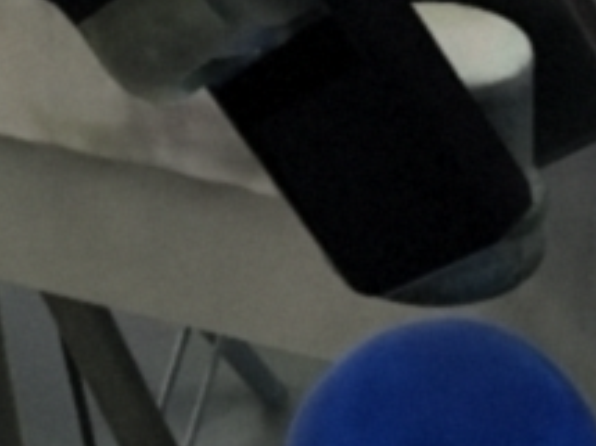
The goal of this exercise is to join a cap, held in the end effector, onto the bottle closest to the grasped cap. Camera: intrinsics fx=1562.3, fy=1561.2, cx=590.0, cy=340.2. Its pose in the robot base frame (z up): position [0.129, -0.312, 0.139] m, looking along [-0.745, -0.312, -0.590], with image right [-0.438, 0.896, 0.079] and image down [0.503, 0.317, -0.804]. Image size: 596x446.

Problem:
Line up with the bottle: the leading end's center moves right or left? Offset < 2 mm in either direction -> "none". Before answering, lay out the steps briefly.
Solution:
Leading end at [432, 242], bottle at [457, 361]
Gap along the axis ≈ 14.8 mm
Pushed straight on, it lands at [429, 347]
Its miss has a component of 28.1 px left
Scale that way ≈ 8.57 px/mm
Offset = 28.1 / 8.57 = 3.3 mm
=> Right

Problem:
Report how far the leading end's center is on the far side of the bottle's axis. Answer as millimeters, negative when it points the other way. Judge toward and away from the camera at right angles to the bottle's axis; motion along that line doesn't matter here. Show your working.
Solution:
Leading end at [432, 242], bottle at [457, 361]
Gap along the axis ≈ 14.8 mm
Pushed straight on, it lands at [429, 347]
Its miss has a component of 13.1 px away from the camera
Scale that way ≈ 5.13 px/mm
Offset = 13.1 / 5.13 = 2.6 mm
=> 2.6

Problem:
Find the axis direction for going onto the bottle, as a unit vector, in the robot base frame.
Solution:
[0.00, 0.00, -1.00]

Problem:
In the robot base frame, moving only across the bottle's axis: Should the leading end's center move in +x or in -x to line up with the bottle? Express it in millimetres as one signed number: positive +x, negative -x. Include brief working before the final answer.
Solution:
Move right ≈ 3.3 mm, along [-0.49, 0.87, 0.00]
Move away from the camera ≈ -2.6 mm, along [-0.87, -0.49, 0.00]
x: 3.3 × -0.49 + -2.6 × -0.87 = 0.6 mm
=> 0.6

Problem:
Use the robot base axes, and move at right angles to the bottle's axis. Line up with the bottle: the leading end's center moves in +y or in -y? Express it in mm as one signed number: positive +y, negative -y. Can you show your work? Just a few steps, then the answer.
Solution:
Move right ≈ 3.3 mm, along [-0.49, 0.87, 0.00]
Move away from the camera ≈ -2.6 mm, along [-0.87, -0.49, 0.00]
y: 3.3 × 0.87 + -2.6 × -0.49 = 4.1 mm
=> 4.1

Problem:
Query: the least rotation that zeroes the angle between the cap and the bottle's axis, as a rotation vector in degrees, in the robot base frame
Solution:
[1, -1, 0]

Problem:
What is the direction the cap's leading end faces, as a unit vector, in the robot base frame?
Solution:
[-0.01, -0.02, -1.00]
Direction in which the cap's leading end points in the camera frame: [-0.09, 0.79, 0.60]
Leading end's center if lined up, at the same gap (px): [461, 255]
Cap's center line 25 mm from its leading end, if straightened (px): [437, 37]
